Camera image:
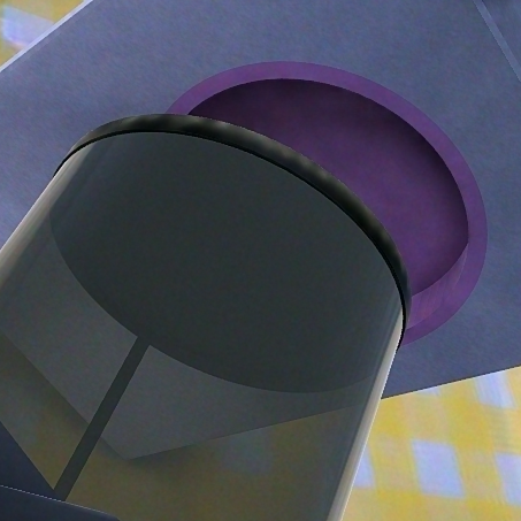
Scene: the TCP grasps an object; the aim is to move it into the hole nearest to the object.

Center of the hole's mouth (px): [303, 224]
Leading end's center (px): [224, 262]
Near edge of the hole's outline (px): [371, 99]
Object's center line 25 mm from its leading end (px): [178, 351]
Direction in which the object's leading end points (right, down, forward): [0.39, -0.73, 0.56]
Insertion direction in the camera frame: [0.37, -0.62, 0.70]
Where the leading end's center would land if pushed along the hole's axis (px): [280, 161]

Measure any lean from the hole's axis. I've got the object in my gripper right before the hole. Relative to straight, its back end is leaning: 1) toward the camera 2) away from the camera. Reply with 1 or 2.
2

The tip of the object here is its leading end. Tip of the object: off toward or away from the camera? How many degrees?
Toward, 10°

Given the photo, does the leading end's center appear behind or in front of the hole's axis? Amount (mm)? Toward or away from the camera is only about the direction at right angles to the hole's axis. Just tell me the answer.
15 mm in front

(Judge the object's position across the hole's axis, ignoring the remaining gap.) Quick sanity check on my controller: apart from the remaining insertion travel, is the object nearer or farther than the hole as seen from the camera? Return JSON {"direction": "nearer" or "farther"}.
{"direction": "nearer"}
